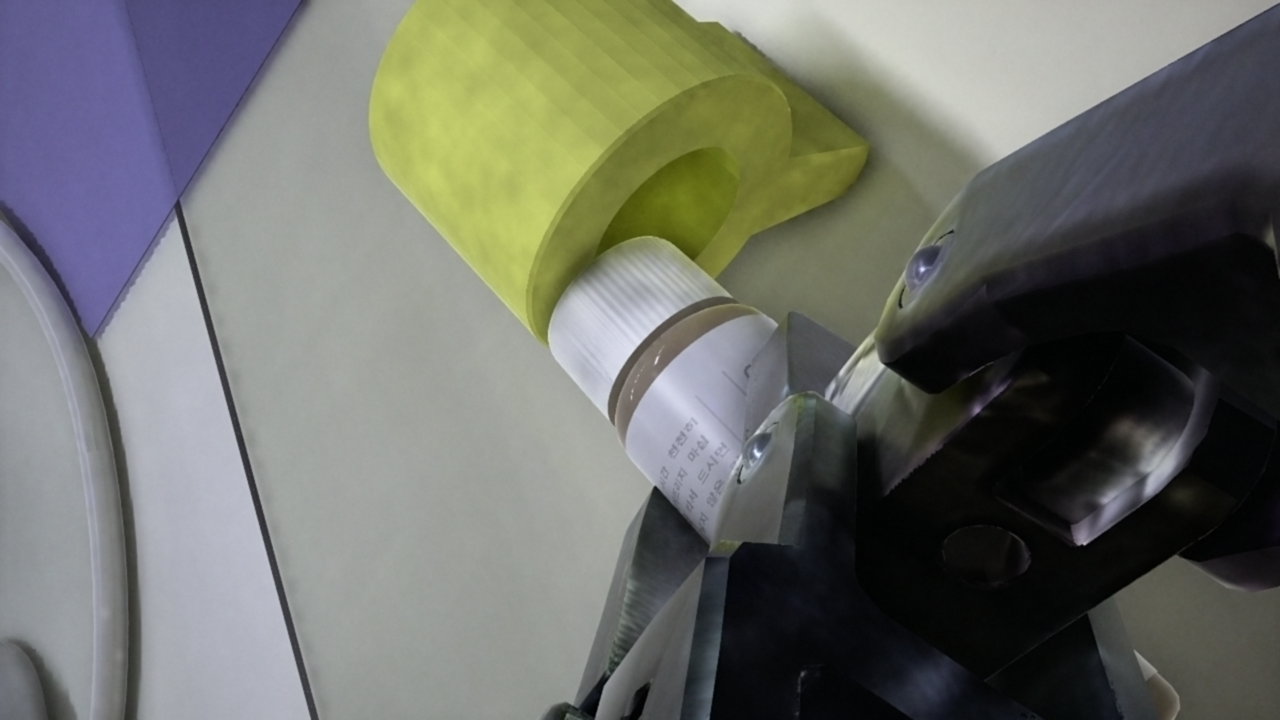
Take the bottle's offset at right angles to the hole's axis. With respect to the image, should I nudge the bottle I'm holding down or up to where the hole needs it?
up
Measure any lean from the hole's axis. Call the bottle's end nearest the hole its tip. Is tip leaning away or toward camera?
away
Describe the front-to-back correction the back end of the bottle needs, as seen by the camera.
Leaning away from the camera
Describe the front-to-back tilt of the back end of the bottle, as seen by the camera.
Leaning toward the camera
